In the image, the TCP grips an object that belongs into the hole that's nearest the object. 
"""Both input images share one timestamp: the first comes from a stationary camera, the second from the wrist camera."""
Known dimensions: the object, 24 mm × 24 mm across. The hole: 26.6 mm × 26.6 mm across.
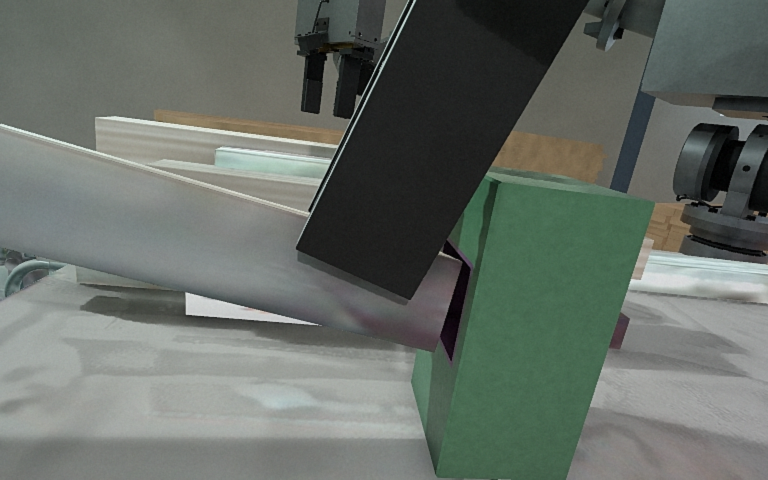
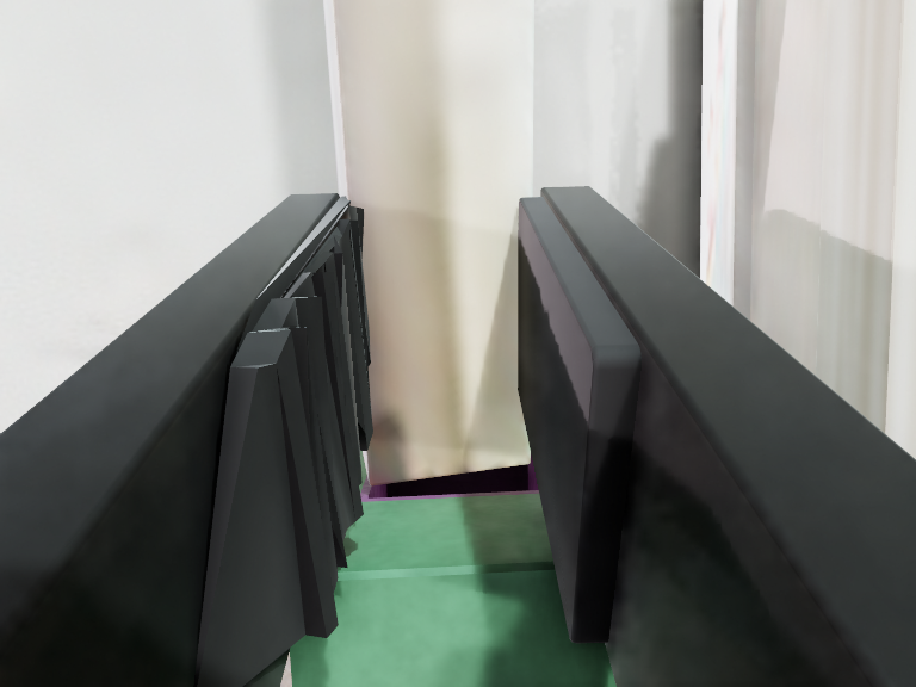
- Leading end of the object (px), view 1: [435, 296]
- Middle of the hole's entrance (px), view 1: [448, 295]
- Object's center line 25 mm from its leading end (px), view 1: [349, 273]
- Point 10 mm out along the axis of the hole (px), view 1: [413, 292]
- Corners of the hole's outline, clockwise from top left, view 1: [445, 237], [471, 268], [451, 362], [430, 315]
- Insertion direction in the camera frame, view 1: [0.99, 0.10, 0.14]
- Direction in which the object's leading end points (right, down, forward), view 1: [0.95, 0.27, 0.18]
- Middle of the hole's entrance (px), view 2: [457, 465]
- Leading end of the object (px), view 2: [436, 441]
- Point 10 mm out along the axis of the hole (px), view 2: [455, 405]
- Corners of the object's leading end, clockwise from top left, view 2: [356, 421], [486, 406], [531, 464], [369, 487]
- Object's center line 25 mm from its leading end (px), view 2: [430, 290]
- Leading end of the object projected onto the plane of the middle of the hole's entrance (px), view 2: [437, 467]
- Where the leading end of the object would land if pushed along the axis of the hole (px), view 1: [451, 298]

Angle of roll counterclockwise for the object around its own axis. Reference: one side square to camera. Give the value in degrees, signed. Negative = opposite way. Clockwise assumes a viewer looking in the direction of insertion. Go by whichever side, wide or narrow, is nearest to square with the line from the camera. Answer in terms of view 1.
-9

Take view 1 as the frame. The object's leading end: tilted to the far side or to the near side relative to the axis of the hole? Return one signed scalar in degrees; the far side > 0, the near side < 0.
4

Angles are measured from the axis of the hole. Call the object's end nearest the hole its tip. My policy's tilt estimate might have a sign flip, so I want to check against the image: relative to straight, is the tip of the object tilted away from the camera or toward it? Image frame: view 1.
The tip is tilted away from the camera.

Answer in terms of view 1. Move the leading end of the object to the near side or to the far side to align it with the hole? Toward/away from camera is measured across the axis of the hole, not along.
Far side

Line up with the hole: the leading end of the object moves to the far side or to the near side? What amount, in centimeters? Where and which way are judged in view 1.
0.34 cm to the far side

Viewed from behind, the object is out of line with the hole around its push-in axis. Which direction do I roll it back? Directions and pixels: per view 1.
Clockwise

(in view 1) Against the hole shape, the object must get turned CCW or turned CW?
CW

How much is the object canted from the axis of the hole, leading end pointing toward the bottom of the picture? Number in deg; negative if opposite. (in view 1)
9

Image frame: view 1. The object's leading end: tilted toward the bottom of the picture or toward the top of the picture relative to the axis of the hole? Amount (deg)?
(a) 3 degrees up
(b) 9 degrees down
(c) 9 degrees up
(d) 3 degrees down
b

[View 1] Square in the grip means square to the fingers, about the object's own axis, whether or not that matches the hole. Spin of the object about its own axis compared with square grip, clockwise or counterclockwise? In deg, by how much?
13 degrees counterclockwise

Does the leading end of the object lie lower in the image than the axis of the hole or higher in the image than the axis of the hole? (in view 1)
Lower
